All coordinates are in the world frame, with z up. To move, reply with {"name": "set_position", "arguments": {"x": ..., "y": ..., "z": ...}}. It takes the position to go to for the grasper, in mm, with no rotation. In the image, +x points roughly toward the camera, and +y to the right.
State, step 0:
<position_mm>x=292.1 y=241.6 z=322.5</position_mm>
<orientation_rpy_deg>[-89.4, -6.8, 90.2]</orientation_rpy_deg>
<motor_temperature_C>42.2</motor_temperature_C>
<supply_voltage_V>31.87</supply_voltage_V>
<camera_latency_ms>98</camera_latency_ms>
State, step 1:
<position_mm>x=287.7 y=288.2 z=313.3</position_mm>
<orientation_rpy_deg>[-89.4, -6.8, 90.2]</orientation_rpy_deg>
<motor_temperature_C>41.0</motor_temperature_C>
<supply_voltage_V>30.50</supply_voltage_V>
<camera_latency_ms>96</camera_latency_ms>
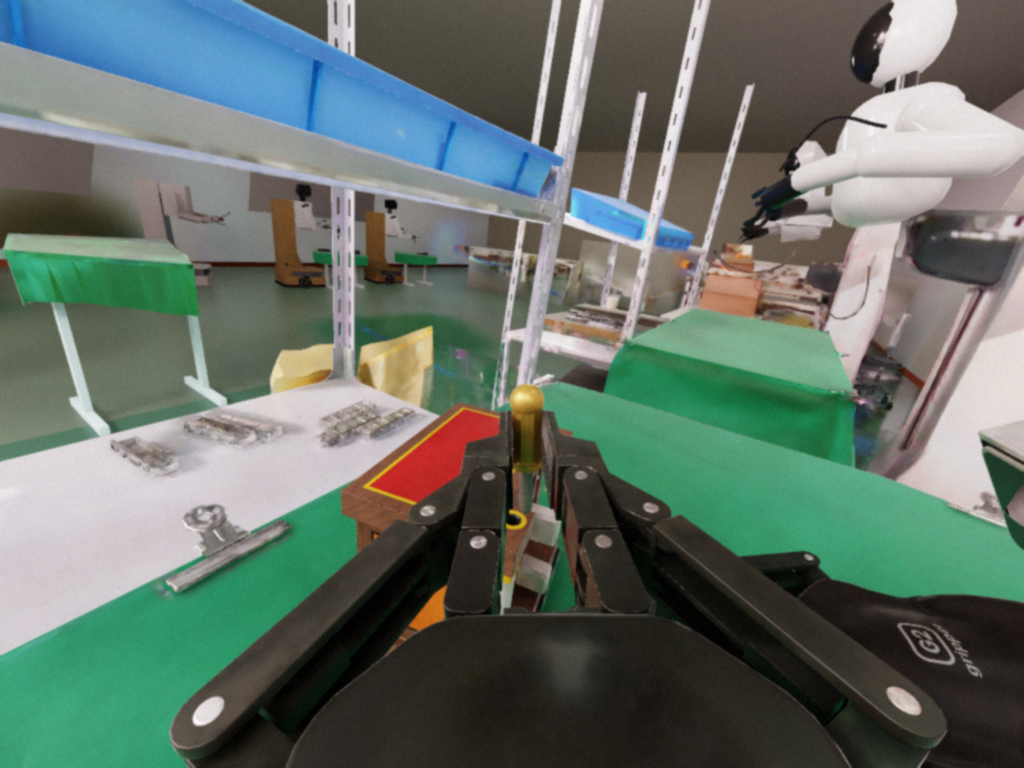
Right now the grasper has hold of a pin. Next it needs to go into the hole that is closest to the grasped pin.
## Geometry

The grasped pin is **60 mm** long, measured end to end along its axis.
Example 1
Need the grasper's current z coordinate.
313.3 mm
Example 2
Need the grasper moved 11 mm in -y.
{"name": "set_position", "arguments": {"x": 287.7, "y": 277.2, "z": 313.3}}
